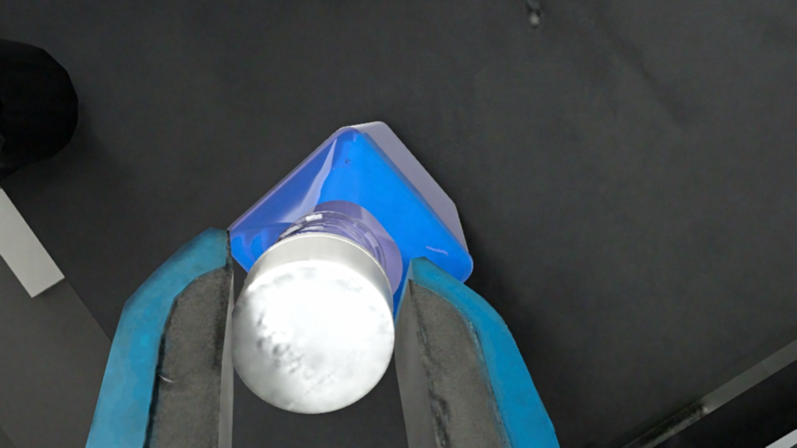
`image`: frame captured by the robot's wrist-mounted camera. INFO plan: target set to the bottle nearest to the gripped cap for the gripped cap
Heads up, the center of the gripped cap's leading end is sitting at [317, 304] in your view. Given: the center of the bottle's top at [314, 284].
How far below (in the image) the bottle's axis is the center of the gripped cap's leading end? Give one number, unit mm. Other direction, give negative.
0.4
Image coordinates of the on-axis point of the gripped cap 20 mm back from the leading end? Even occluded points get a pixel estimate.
[312, 335]
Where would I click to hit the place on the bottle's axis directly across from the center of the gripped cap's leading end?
[302, 302]
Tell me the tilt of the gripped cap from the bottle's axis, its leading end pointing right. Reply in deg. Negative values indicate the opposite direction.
-6.9
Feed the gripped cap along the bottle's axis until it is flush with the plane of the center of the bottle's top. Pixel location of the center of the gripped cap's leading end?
[328, 286]
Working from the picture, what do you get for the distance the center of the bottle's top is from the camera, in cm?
17.9 cm
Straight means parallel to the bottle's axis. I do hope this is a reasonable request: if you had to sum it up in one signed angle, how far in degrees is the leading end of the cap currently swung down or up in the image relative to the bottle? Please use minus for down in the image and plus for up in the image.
+3.1°
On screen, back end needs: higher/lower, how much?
Higher, 3.1°
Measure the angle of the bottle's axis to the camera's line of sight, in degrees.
19.9 degrees
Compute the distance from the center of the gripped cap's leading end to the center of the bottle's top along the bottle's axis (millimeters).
16.8 mm
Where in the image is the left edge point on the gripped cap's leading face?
[241, 306]
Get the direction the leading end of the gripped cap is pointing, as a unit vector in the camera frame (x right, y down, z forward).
[-0.07, -0.24, 0.97]
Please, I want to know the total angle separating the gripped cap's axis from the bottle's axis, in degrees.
7.6 degrees
